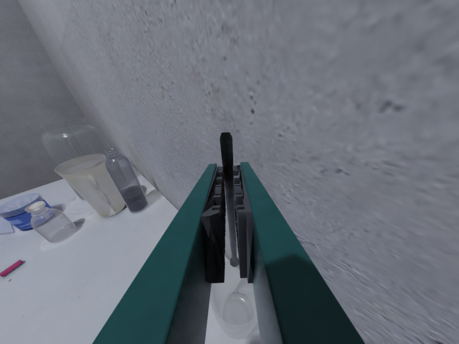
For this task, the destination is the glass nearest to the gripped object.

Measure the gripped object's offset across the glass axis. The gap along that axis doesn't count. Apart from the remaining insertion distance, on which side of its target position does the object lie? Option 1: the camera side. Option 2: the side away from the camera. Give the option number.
1
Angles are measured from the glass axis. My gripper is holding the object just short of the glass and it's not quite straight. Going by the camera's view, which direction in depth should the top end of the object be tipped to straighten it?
Away from the camera
